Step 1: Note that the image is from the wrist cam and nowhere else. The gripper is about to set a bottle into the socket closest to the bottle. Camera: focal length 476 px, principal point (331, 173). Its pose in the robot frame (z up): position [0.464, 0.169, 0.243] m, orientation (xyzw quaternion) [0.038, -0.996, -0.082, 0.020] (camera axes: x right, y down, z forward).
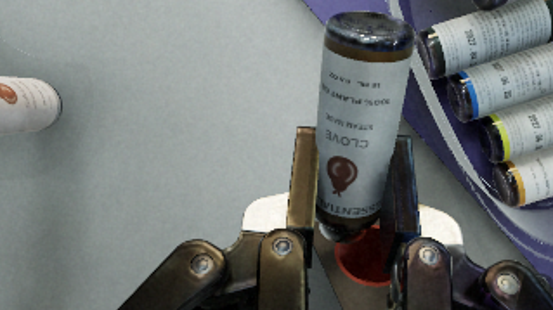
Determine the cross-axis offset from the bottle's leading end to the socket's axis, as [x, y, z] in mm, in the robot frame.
[-12.1, 0.0, -0.1]

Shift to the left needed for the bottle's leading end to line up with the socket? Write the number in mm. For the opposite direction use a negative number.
-12

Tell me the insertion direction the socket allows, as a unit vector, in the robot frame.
[0.00, 0.82, -0.57]

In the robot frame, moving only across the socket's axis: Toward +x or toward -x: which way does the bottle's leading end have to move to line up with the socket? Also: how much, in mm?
12 mm -x

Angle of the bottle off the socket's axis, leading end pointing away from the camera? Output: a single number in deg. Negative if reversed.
-9.2

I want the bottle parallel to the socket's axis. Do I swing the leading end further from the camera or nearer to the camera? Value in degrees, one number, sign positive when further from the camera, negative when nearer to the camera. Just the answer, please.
9.2

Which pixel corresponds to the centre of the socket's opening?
(372, 253)

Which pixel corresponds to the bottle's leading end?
(342, 227)

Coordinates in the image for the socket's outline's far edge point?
(376, 228)

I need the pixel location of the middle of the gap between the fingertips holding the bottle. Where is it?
(350, 151)

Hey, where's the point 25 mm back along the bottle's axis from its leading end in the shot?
(351, 166)

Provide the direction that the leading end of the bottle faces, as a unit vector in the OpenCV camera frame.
[-0.09, 0.82, 0.57]

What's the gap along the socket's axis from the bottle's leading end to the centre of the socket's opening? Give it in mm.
14 mm

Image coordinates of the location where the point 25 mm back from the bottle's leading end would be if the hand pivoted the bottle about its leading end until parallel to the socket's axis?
(351, 175)

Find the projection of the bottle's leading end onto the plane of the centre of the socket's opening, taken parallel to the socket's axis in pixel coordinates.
(338, 251)

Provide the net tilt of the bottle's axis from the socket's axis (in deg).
9.3
